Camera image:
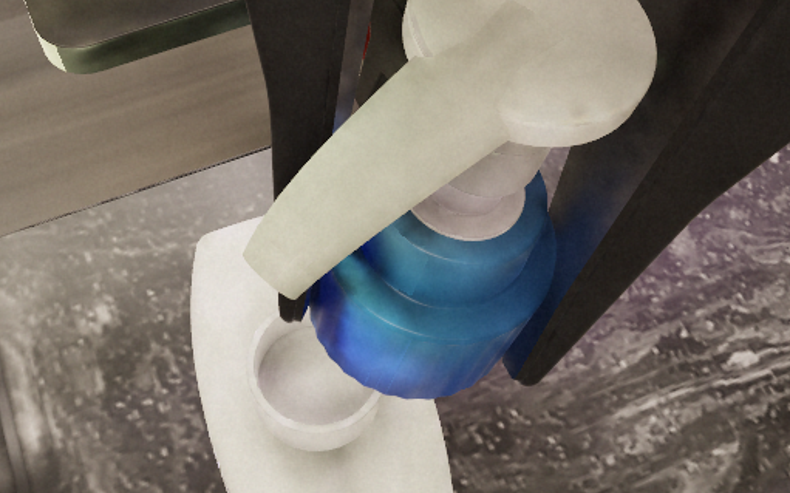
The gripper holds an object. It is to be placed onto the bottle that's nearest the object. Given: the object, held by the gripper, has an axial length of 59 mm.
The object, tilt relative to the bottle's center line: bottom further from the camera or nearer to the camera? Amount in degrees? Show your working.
If it were straight, the object would be seen about 24° from end-on
It's seen about 27° from end-on
Its top leans 27 - 24 = 3° further from the camera, so its bottom points nearer to the camera
Answer: Nearer, 3°
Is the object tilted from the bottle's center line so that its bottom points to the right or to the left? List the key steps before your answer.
Bottom at [409, 303]
50 mm back along its center line: [505, 86]
If it were straight, that would be at [467, 99]
The difference has a component of 37.3 px to the right
At about 10.6 px/mm, that's 37.3 / 10.6 = 3.5 mm
Its top leans asin(3.5 / 50) = 4° that way, so its bottom points to the left
Answer: Left
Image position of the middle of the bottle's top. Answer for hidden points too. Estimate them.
[316, 362]
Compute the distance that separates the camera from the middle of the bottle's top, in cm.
15.6 cm
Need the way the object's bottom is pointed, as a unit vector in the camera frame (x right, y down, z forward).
[-0.08, 0.49, 0.87]
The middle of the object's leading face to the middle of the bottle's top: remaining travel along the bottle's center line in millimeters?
34.0 mm
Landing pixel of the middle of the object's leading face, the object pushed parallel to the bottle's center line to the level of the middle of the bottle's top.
[389, 374]
